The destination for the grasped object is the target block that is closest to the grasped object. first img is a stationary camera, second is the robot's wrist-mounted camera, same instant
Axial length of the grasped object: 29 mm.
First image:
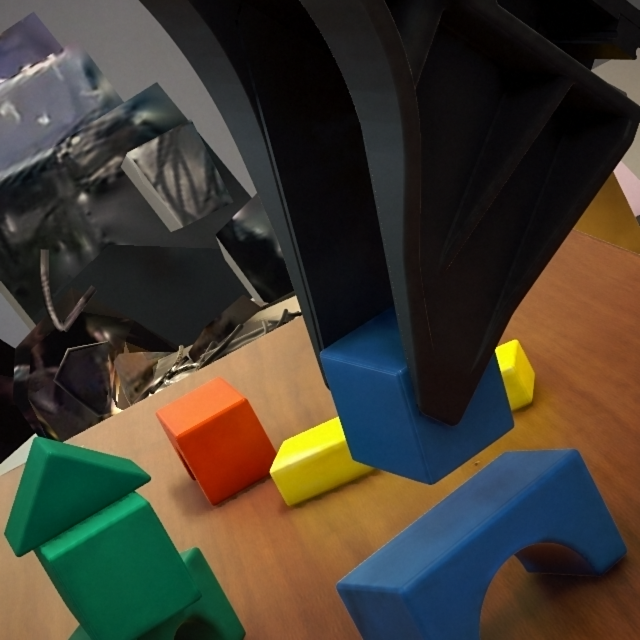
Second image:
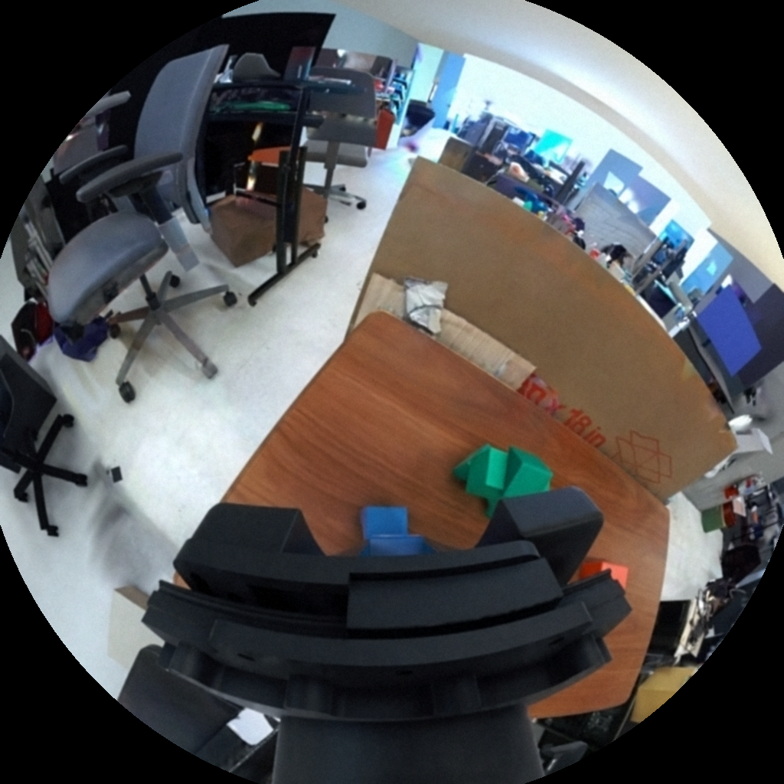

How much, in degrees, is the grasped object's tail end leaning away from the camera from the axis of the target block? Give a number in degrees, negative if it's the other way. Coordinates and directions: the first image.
-12

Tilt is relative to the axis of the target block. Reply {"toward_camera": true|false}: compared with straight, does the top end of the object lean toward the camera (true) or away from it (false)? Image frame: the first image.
{"toward_camera": true}

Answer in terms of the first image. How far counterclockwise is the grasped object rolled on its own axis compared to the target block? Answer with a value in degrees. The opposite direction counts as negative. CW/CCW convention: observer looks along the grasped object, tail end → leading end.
0

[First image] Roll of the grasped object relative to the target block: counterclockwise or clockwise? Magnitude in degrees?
0°

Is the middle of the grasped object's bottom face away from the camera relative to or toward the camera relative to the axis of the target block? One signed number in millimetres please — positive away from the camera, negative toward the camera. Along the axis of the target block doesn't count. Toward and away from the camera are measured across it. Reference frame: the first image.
2.7

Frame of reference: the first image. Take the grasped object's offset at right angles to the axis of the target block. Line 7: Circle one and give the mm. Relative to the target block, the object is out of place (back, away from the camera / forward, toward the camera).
Back, away from the camera, 2.7 mm

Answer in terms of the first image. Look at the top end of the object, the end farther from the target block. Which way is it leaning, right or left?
Right
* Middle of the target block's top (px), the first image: [456, 514]
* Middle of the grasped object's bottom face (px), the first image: [433, 444]
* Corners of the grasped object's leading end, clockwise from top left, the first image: [350, 461], [434, 404], [518, 426], [432, 488]
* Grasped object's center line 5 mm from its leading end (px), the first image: [428, 426]
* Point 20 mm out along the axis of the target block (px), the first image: [418, 441]
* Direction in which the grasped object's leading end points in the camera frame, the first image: [0.27, 0.88, 0.39]
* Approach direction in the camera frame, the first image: [0.45, 0.87, 0.19]
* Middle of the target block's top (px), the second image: [387, 549]
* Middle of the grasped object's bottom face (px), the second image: [395, 556]
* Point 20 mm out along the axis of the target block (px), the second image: [396, 551]
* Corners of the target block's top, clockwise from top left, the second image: [366, 505], [407, 506], [409, 590], [366, 593]
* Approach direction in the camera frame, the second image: [-0.26, 0.47, 0.85]
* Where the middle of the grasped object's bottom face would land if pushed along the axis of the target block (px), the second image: [389, 555]
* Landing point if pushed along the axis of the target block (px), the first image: [465, 505]
